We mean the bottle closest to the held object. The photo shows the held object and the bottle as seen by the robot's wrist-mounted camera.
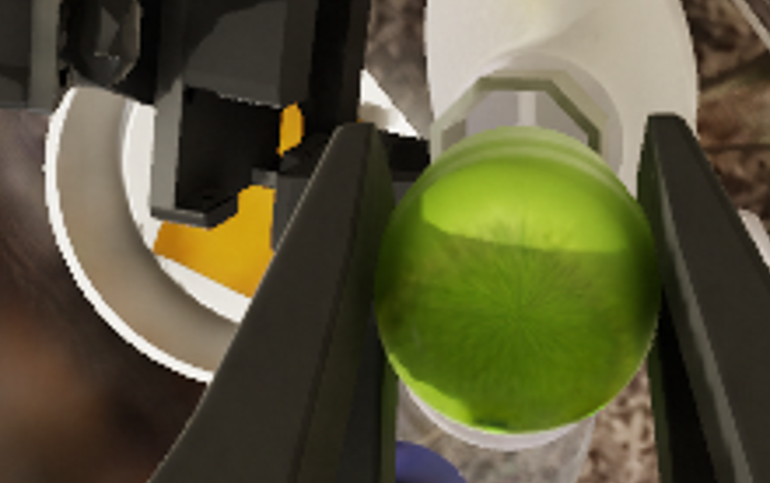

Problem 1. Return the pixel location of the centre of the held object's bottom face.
(519, 243)

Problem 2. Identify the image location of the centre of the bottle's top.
(514, 164)

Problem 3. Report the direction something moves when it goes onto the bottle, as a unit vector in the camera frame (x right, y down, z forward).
[0.10, -0.22, 0.97]

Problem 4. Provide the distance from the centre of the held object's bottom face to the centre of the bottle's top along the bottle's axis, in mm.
4.8 mm

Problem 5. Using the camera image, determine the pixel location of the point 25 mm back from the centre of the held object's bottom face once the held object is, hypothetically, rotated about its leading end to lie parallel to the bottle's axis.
(466, 323)

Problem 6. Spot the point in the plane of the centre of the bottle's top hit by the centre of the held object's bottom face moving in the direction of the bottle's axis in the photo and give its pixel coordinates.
(527, 231)

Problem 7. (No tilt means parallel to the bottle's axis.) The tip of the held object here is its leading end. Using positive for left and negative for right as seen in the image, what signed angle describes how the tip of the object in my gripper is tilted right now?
10°

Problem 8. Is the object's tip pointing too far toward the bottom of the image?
Yes

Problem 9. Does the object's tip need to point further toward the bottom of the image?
No

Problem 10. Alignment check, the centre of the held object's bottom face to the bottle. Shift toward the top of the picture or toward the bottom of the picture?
up

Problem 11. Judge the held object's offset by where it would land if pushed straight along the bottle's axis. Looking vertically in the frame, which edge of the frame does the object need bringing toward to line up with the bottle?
The top edge
